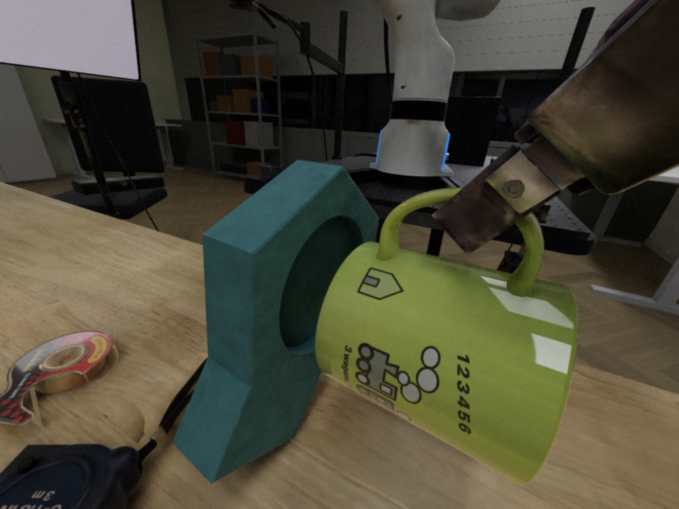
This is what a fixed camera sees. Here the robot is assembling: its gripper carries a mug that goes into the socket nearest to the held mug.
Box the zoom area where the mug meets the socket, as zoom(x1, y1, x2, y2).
zoom(260, 120, 630, 490)
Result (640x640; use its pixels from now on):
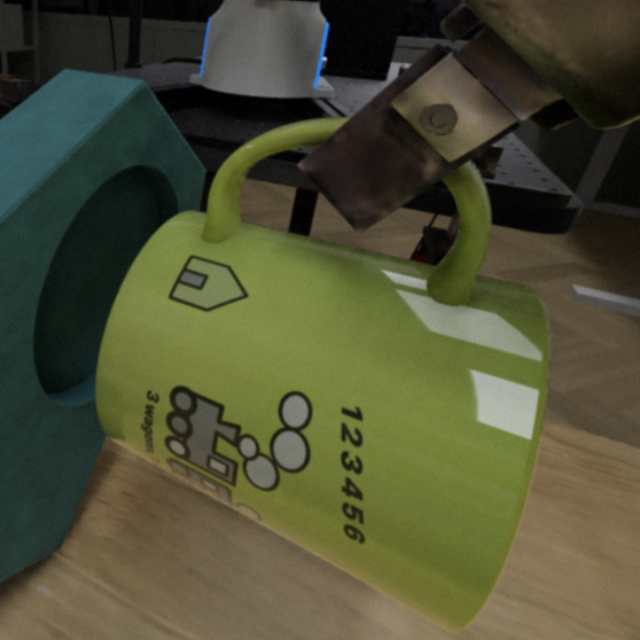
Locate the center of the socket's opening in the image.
(120, 287)
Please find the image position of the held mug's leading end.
(165, 324)
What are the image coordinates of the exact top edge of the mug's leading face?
(204, 216)
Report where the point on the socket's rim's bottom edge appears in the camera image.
(72, 406)
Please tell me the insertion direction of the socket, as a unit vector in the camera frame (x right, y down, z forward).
[-0.84, -0.27, 0.47]
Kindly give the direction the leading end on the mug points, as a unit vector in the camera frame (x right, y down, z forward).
[-0.84, -0.24, 0.49]
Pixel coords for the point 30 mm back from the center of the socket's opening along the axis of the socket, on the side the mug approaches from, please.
(195, 316)
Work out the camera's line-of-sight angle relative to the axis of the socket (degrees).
62°
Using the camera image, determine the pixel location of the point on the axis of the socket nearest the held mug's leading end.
(163, 304)
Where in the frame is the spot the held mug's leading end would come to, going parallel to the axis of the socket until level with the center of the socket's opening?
(124, 307)
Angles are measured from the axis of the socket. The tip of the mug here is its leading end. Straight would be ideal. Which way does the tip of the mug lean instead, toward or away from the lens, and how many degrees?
Away from the lens, 2°
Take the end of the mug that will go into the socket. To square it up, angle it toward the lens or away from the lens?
Toward the lens
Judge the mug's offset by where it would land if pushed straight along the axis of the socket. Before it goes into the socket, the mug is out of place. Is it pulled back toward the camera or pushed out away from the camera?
Pushed out
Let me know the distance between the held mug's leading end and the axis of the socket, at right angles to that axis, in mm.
11 mm
